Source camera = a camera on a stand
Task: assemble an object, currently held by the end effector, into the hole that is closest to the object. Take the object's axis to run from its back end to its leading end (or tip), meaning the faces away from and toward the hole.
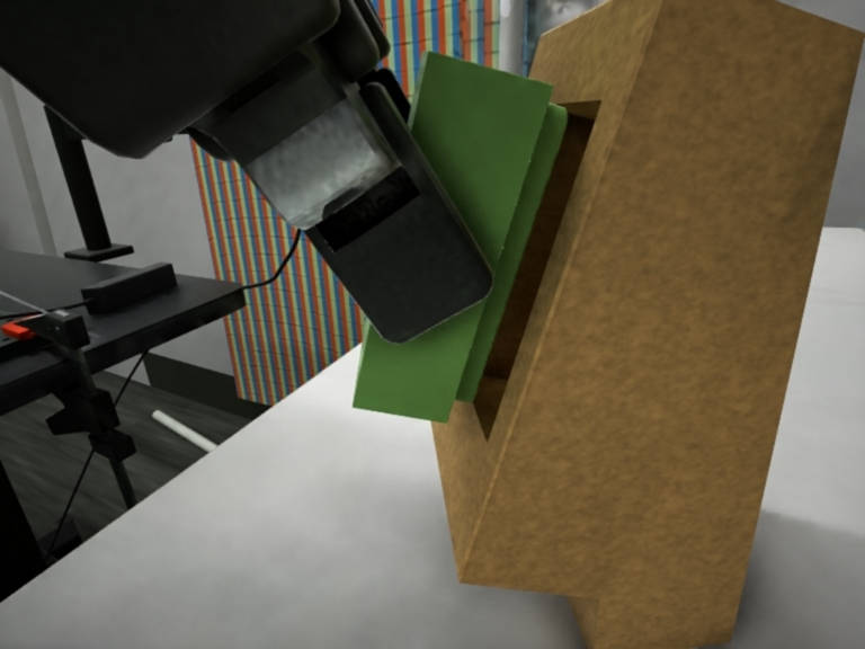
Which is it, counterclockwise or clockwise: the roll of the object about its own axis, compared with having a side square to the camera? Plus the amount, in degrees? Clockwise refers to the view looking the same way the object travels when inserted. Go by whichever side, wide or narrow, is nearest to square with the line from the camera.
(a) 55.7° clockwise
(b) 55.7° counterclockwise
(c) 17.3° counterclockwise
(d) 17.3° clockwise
d
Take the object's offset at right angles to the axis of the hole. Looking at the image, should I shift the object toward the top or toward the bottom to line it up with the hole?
Shift it toward the bottom of the image.
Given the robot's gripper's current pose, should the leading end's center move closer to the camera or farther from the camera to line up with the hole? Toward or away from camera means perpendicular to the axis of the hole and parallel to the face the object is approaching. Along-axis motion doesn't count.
Farther
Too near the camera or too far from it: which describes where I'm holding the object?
Too near the camera.
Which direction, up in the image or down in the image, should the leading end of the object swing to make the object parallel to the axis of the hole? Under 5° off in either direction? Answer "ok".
ok
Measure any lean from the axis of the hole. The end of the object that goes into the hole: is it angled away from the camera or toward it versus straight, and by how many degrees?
Toward the camera, 1.6°
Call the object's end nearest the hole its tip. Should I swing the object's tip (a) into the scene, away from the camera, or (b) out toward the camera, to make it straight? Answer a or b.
a
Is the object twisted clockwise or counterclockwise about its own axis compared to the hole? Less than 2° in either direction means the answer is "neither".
Clockwise
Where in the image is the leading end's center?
(503, 254)
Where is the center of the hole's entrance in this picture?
(515, 267)
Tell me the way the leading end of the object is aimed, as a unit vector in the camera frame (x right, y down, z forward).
[0.97, 0.19, 0.15]
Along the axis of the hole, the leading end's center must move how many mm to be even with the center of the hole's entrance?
3.6 mm
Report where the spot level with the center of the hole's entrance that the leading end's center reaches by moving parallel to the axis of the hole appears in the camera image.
(520, 258)
